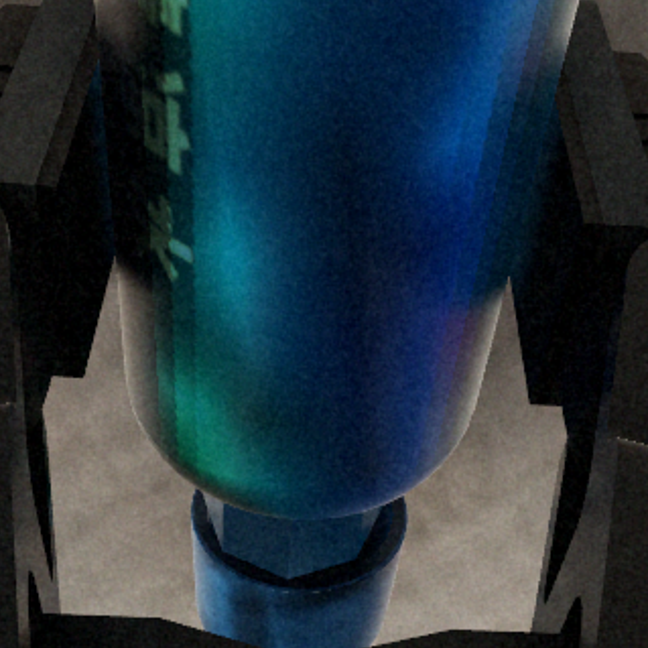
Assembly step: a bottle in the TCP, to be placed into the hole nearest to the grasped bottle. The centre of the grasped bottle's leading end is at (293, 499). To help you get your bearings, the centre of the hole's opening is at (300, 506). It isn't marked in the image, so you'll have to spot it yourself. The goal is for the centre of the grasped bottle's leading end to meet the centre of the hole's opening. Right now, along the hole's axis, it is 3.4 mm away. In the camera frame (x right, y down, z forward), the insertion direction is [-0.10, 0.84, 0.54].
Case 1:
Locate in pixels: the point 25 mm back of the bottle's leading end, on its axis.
(304, 372)
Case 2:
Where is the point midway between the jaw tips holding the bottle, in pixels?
(325, 86)
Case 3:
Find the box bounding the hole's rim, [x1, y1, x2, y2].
[206, 443, 391, 578]
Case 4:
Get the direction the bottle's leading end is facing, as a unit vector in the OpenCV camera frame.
[-0.10, 0.72, 0.68]
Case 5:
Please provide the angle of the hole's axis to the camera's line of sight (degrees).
45
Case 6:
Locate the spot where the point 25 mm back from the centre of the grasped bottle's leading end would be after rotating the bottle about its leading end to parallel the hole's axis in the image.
(306, 345)
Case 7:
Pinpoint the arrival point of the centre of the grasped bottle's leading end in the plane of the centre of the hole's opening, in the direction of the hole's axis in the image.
(291, 518)
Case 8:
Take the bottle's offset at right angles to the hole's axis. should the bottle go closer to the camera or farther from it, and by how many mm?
farther from the camera, 2.3 mm
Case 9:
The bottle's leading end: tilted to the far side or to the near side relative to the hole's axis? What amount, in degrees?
11° to the far side
